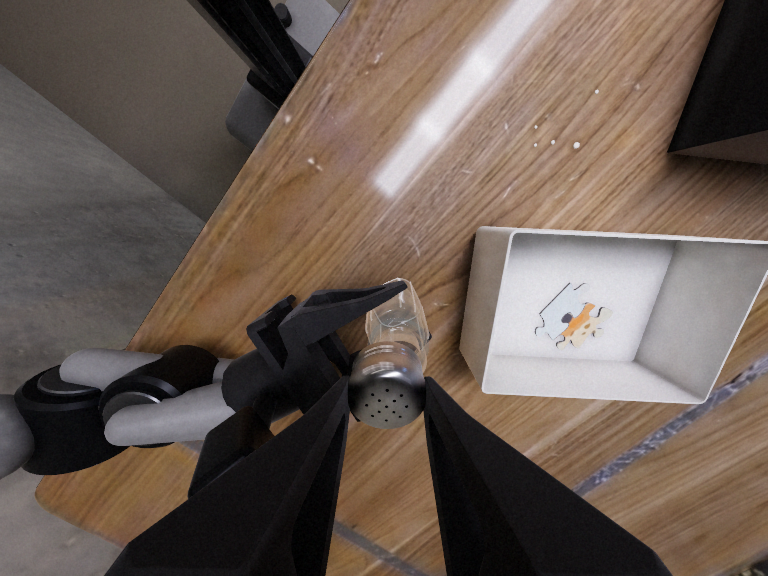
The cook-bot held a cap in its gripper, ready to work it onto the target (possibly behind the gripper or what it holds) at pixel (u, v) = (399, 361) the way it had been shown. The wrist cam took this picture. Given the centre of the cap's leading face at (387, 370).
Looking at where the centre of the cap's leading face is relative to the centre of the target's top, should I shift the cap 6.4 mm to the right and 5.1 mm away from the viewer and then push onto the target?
Not yet. Swing the cap's back end 6 degrees toward the viewer, pivoting on its leading end. Then make that move, and push it straight on.

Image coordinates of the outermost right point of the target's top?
(427, 360)

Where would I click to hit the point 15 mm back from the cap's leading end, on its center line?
(386, 394)

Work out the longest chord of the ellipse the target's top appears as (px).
55 px

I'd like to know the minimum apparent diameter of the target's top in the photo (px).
48 px

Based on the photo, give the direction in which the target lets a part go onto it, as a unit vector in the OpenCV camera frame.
[0.02, -0.28, 0.96]

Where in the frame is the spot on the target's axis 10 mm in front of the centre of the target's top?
(400, 372)

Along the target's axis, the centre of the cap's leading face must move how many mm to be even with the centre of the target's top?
15.5 mm

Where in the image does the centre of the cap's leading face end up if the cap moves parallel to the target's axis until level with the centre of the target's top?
(387, 353)
